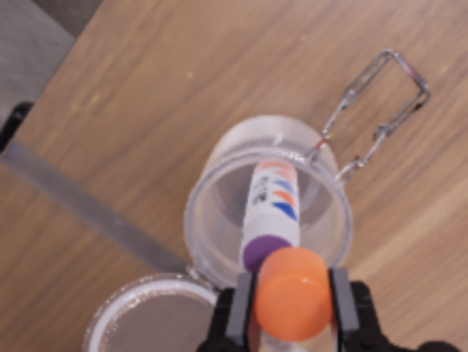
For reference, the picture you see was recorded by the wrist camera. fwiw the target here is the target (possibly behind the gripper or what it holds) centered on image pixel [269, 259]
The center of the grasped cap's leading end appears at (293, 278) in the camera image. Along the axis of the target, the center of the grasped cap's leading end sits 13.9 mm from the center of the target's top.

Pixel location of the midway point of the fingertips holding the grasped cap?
(293, 301)
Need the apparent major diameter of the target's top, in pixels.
60 px
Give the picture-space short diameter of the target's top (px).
51 px
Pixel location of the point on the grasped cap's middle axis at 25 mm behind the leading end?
(293, 311)
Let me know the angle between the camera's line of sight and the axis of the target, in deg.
30.8°
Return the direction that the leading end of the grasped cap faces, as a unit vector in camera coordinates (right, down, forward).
[0.01, -0.41, 0.91]
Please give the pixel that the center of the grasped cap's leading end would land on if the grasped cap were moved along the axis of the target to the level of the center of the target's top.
(293, 260)
